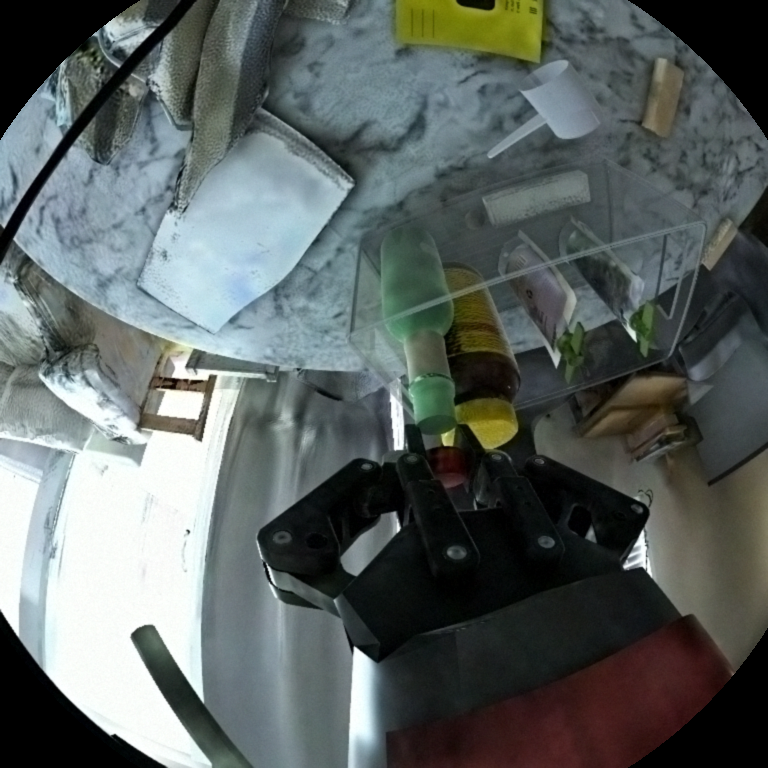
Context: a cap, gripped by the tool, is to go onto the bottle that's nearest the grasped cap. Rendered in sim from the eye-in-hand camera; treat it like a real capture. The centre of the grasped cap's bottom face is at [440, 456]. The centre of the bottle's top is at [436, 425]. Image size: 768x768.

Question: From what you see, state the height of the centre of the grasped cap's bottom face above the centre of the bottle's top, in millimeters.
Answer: 16.6 mm
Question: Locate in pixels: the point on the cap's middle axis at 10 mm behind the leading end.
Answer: [442, 475]
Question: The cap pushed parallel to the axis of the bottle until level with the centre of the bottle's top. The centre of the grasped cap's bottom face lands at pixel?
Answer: [436, 427]
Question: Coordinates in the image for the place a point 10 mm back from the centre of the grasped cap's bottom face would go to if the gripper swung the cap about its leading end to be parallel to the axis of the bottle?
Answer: [442, 475]
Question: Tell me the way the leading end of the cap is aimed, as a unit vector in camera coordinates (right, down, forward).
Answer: [-0.02, -0.78, 0.63]
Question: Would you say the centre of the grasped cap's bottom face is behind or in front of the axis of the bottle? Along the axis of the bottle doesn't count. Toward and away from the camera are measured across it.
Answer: Behind
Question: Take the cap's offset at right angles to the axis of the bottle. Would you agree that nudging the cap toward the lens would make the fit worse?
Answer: No
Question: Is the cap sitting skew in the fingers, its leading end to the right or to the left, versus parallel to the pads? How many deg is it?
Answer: Left, 1°
